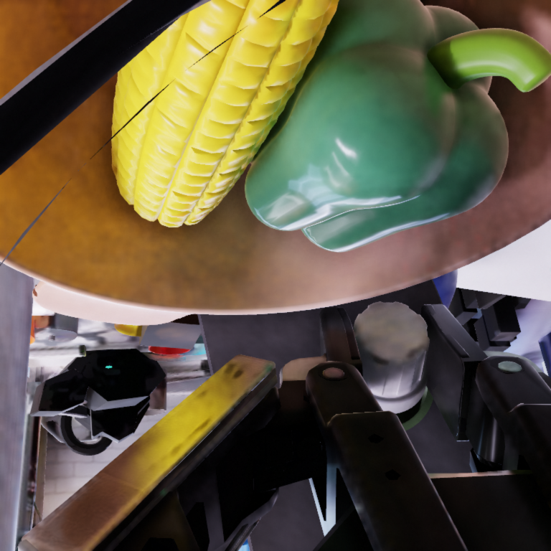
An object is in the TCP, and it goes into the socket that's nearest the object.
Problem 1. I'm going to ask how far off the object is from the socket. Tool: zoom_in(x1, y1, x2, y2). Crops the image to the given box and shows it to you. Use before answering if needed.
zoom_in(270, 290, 460, 480)
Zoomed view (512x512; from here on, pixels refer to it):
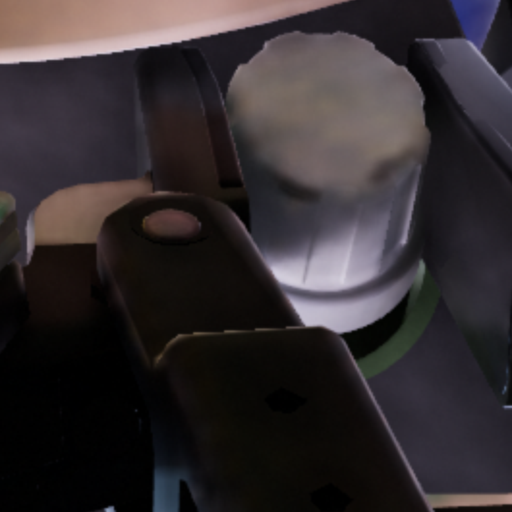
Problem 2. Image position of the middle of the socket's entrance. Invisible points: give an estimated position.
(300, 242)
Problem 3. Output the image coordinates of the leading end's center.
(305, 229)
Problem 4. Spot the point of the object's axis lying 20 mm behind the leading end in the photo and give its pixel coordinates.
(324, 134)
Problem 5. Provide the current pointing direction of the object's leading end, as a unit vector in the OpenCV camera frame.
[0.05, 0.61, 0.79]
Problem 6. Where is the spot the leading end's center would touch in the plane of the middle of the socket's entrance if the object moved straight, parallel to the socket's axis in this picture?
(302, 241)
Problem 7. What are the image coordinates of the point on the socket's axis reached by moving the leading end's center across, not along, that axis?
(303, 229)
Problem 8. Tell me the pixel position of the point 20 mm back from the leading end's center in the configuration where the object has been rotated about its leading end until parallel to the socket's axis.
(316, 184)
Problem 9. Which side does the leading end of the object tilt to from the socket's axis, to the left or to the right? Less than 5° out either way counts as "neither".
neither
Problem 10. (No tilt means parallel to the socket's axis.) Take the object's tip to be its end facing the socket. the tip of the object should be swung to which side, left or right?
right
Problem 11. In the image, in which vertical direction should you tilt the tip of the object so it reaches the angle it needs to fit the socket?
Up
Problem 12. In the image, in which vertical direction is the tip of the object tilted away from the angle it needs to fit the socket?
Down
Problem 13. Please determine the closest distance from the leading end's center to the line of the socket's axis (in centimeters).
0.01 cm
